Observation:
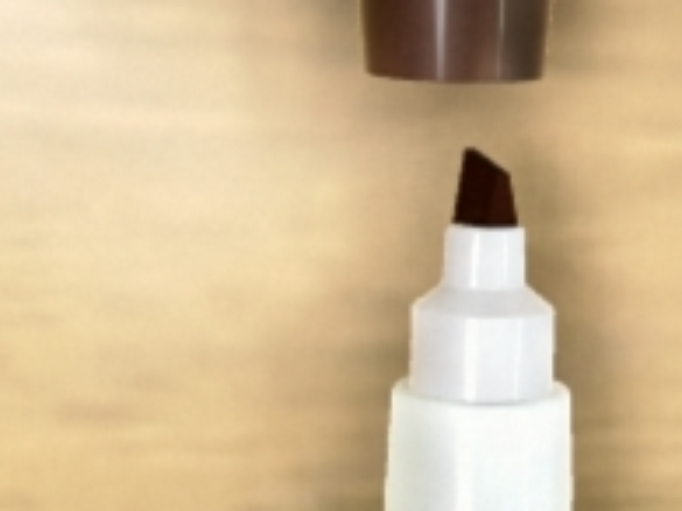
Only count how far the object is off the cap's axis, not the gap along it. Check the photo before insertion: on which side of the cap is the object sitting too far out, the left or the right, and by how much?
The right, 2 mm

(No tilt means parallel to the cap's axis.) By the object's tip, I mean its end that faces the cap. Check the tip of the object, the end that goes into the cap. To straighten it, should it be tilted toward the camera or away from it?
Toward the camera

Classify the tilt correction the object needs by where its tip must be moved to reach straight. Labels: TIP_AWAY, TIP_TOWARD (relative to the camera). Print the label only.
TIP_TOWARD

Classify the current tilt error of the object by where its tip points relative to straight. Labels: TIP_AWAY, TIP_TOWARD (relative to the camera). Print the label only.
TIP_AWAY
